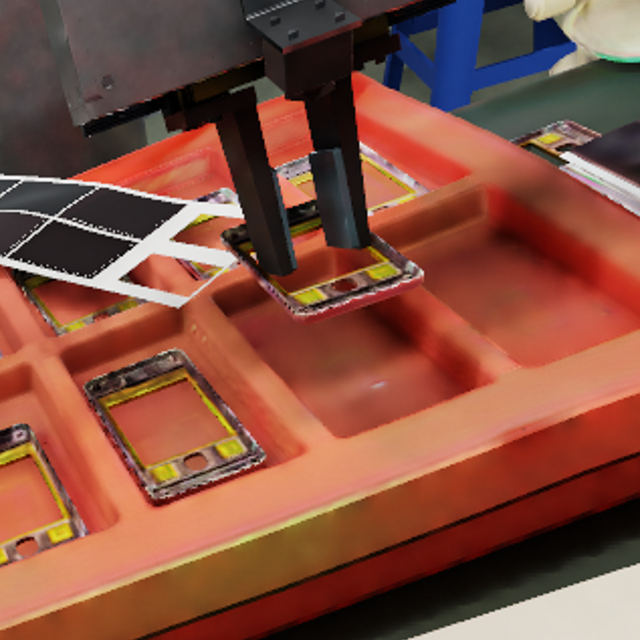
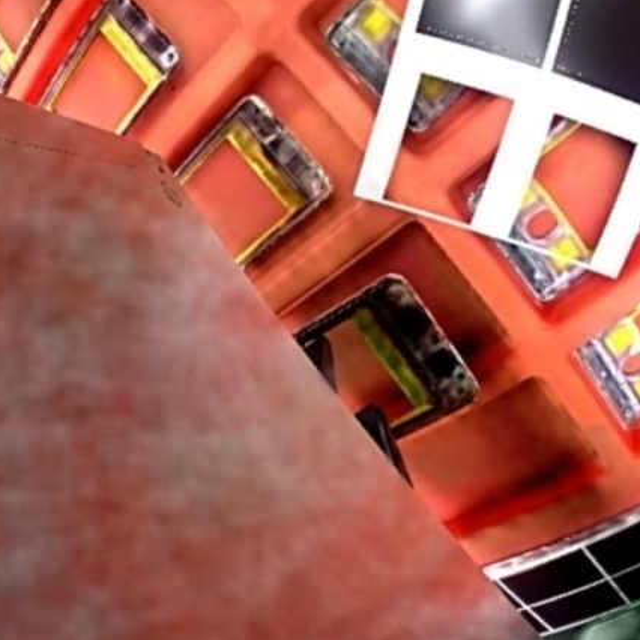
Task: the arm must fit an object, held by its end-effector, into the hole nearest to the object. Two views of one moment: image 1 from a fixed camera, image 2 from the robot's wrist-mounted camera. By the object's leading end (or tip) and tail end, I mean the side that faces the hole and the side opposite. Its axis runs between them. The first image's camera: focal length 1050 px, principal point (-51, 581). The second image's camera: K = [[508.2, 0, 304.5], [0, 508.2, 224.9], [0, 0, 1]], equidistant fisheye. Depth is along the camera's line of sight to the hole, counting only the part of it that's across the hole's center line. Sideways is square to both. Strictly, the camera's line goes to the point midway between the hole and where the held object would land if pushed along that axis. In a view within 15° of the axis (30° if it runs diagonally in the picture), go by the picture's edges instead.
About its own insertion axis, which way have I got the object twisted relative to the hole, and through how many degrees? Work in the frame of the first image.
Clockwise, through 5 degrees.

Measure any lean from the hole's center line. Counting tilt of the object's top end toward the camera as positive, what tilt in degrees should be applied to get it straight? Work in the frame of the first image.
4°

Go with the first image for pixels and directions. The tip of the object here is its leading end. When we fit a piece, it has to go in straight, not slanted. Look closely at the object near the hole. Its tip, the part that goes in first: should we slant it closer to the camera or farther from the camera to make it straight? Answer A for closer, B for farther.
B

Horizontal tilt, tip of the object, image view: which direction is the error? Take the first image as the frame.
Right

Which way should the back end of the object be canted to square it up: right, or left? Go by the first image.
It should be canted right.

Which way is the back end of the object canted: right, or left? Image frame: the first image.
It's canted left.

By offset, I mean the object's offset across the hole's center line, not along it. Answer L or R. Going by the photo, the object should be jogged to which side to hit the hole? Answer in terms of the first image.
R

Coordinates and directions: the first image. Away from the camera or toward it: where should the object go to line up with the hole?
Toward it

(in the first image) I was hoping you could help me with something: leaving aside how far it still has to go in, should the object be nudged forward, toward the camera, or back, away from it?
forward
